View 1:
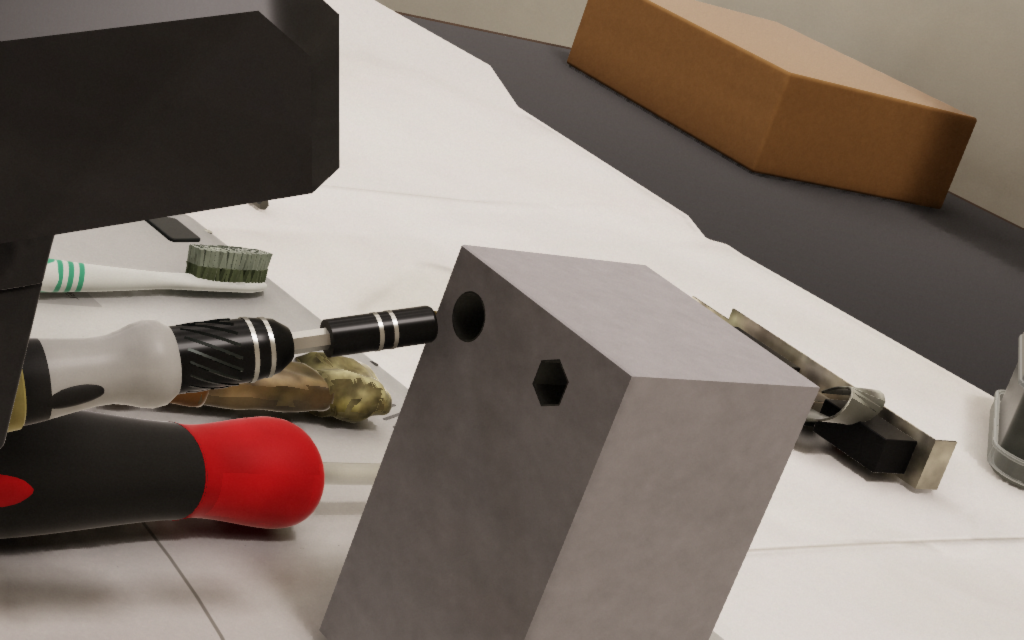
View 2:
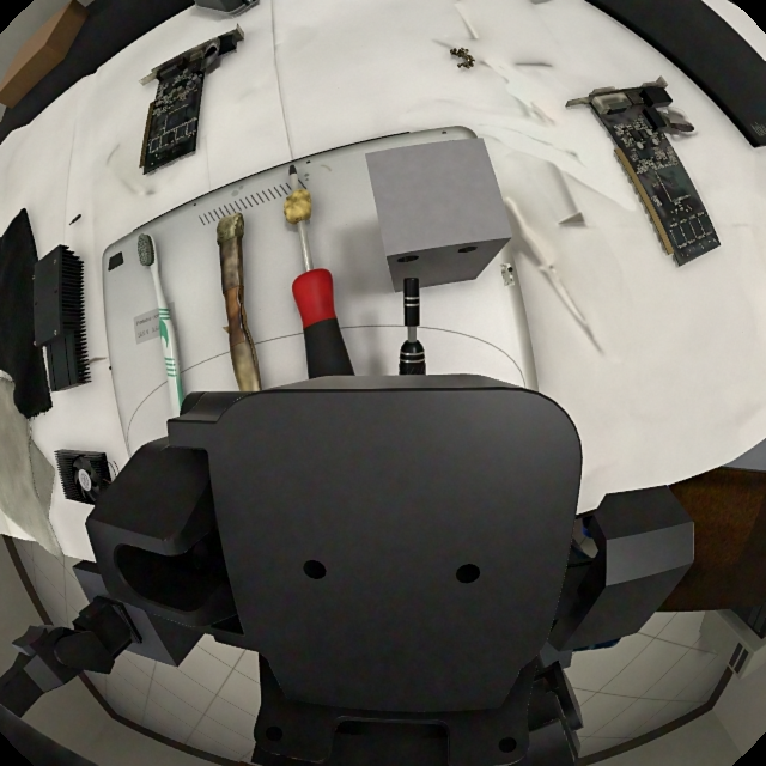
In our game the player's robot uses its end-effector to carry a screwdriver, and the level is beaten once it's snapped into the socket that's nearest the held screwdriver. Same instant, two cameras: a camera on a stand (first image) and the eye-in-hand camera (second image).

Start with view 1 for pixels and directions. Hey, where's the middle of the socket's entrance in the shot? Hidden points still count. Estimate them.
[468, 316]
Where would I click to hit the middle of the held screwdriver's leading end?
[430, 323]
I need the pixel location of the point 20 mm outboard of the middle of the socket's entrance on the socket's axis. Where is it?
[379, 309]
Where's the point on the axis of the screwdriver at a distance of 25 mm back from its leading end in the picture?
[296, 342]
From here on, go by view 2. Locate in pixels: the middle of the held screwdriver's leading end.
[411, 278]
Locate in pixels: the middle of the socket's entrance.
[407, 259]
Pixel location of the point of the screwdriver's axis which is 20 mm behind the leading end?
[412, 326]
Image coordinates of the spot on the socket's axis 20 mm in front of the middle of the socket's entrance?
[417, 306]
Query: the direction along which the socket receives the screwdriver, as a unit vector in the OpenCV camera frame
[-0.18, -0.98, -0.06]
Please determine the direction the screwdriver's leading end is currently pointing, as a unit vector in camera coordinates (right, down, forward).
[-0.03, -0.93, -0.36]
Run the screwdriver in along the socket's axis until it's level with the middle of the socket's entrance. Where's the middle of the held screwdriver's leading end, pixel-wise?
[407, 260]
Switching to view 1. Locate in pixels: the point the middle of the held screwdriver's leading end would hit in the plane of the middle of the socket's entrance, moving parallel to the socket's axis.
[464, 326]
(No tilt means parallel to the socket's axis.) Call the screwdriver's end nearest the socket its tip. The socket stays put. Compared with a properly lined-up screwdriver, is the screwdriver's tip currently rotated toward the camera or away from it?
The tip is rotated 16° toward the camera.
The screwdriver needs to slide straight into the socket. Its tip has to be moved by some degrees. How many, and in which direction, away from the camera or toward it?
16 degrees, away from the camera.
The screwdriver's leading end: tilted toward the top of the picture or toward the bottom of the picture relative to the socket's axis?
Up
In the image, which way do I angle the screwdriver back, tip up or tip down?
Tip down
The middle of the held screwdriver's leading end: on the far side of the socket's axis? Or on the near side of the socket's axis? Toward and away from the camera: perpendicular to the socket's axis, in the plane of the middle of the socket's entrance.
Far side
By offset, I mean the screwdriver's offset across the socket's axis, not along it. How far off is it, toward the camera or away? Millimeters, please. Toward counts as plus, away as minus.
-0.9 mm
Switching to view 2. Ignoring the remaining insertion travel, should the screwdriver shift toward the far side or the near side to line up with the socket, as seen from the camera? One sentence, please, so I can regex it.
It should shift toward the near side.
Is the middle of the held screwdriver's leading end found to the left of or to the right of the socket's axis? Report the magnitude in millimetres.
0.2 mm left
